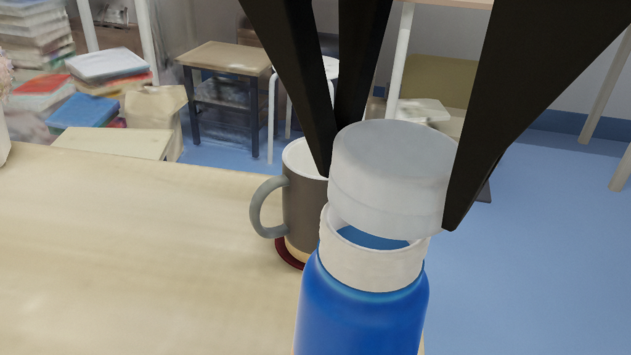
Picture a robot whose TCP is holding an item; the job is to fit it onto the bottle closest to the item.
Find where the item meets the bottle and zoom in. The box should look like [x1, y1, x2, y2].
[270, 110, 490, 330]
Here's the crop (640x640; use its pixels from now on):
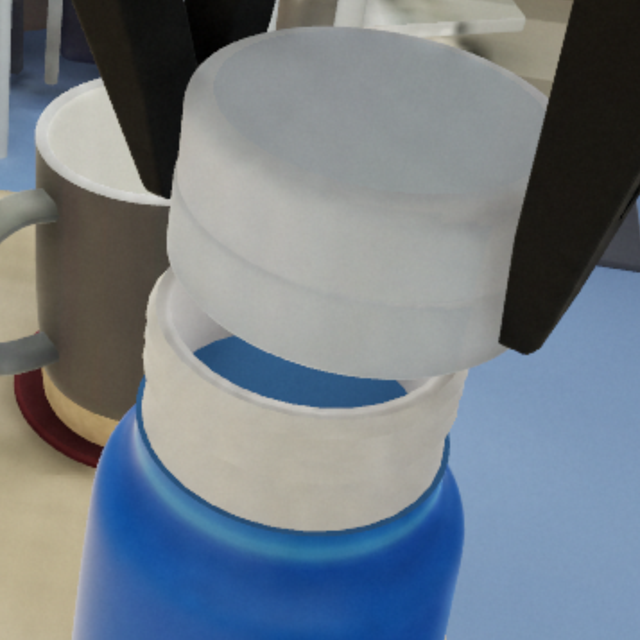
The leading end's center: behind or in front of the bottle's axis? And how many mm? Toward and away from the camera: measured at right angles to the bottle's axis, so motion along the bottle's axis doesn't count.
Behind, 7.1 mm
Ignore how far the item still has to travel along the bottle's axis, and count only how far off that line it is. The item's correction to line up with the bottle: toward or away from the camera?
Toward
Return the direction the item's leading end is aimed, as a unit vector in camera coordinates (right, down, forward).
[-0.08, 0.84, 0.54]
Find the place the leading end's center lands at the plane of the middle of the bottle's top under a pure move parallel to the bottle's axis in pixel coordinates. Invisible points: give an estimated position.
(344, 280)
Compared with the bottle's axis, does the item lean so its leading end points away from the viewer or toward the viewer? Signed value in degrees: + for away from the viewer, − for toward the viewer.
-1
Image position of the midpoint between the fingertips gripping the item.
(348, 244)
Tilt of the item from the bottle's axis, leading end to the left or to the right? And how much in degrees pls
Left, 1 degree
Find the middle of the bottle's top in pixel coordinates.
(309, 312)
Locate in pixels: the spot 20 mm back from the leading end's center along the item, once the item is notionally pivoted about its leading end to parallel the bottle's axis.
(377, 104)
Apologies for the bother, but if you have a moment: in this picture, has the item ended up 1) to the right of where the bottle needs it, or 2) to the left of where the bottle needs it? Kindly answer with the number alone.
1
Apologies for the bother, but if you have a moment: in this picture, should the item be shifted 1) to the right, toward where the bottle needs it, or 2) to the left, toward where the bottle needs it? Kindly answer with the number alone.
2
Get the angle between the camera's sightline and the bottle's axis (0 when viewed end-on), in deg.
53 degrees
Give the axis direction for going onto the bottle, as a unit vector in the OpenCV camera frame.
[-0.06, 0.84, 0.54]
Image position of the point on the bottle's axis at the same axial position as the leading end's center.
(312, 292)
